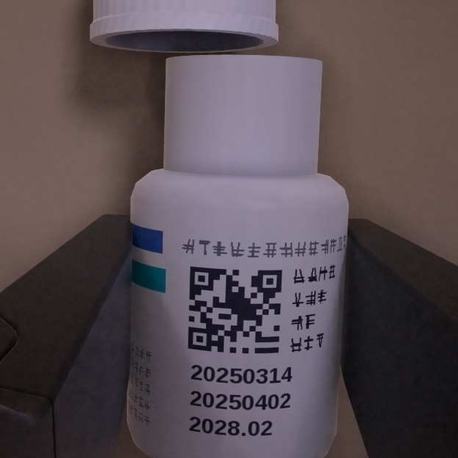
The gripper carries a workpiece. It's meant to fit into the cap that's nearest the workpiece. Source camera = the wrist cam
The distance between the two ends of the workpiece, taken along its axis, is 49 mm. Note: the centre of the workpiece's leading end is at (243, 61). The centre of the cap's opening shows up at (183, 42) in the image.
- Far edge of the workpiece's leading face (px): (241, 66)
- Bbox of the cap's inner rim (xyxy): [103, 30, 264, 51]
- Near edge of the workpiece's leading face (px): (246, 54)
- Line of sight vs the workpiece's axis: 86°
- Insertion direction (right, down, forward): [0.01, -0.99, -0.10]
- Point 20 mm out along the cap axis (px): (182, 193)
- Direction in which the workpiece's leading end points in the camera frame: [0.02, -0.99, -0.14]
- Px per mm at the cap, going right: 7.5

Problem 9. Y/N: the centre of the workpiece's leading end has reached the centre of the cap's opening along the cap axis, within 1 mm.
No
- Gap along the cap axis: 3.3 mm
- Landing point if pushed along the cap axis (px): (244, 33)
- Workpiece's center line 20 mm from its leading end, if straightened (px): (240, 223)

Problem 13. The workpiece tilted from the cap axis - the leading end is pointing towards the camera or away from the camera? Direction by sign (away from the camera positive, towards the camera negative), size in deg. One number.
-2

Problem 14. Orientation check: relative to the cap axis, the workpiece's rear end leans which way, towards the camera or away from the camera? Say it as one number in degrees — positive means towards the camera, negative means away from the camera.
-2

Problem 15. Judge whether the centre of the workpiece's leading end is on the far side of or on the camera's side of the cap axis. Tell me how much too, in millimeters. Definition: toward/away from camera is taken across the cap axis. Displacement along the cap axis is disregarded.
8.4 mm to the camera's side

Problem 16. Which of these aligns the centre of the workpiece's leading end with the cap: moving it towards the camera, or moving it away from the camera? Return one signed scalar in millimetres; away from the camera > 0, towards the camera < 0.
8.4

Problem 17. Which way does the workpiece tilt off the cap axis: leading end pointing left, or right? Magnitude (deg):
1° right

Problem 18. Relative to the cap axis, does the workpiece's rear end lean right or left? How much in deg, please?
1° left

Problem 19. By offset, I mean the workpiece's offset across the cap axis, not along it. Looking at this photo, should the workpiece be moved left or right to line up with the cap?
It should be moved left.

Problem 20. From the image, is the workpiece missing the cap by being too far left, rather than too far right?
No
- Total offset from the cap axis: 11.4 mm
